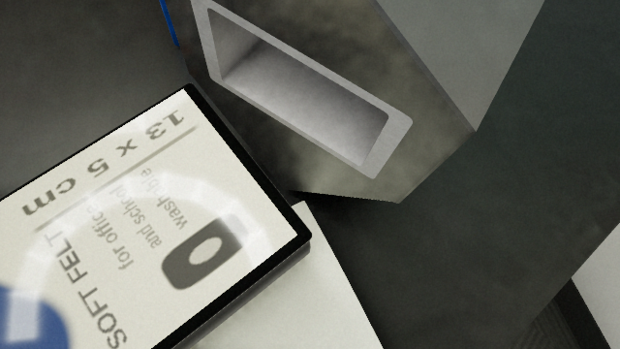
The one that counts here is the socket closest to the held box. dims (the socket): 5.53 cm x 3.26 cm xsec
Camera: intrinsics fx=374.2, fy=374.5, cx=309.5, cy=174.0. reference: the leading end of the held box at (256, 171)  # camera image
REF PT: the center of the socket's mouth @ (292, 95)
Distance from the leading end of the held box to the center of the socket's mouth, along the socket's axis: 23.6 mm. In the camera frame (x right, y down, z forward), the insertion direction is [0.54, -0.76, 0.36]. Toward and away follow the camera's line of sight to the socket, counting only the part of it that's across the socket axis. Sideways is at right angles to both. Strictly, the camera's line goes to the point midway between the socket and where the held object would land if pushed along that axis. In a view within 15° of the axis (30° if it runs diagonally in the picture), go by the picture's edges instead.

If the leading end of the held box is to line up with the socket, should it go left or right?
Left
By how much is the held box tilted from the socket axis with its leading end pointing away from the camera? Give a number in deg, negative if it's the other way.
-11
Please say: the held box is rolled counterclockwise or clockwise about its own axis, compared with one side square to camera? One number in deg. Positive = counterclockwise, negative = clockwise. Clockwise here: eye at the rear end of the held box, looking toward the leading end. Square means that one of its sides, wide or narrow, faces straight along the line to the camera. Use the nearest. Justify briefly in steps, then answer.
Across its leading end, its midline runs from (205, 105) to (313, 244)
Square to the camera, that would run from (200, 93) to (309, 245)
So it's rolled about 20° counterclockwise
Answer: 20
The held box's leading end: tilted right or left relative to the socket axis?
Right
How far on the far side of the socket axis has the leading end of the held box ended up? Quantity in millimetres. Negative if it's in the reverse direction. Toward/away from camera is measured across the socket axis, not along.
3.7
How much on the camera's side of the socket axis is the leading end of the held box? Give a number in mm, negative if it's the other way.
-3.7
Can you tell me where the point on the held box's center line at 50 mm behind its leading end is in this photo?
(92, 286)
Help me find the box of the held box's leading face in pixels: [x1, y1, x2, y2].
[191, 78, 315, 251]
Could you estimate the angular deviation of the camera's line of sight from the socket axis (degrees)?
61 deg
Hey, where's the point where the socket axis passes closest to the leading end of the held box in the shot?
(243, 156)
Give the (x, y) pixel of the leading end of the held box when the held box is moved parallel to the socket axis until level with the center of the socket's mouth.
(302, 111)
